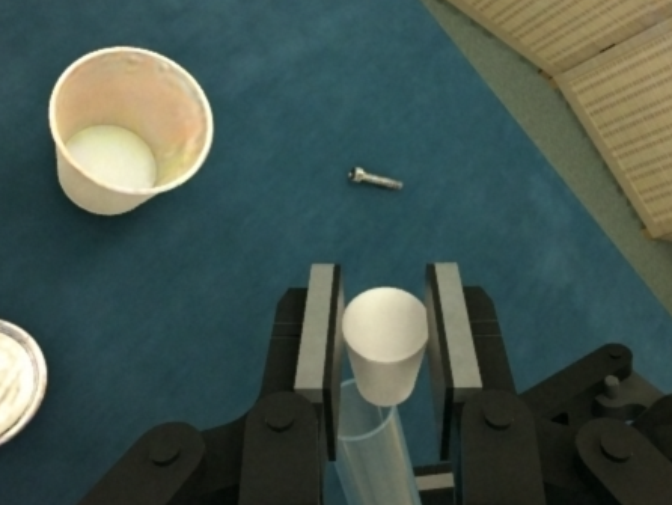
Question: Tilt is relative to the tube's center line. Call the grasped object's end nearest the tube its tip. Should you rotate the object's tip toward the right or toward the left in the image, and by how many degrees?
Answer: Toward the right, 7°

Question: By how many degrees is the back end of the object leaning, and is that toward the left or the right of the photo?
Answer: 7°, toward the right.

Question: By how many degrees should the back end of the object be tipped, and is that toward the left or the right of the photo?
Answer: 7°, toward the left.

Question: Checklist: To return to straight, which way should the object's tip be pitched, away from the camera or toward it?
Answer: The tip should be pitched 16° toward the camera.

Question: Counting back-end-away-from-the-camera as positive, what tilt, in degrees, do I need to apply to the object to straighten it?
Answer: 16 degrees

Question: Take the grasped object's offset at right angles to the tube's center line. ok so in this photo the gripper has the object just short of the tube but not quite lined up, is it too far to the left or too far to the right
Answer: too far to the right

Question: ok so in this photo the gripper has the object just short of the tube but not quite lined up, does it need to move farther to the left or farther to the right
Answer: farther to the left

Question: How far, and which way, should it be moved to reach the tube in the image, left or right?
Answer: 9 mm left

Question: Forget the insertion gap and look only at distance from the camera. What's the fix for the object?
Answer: Move it away from the camera.
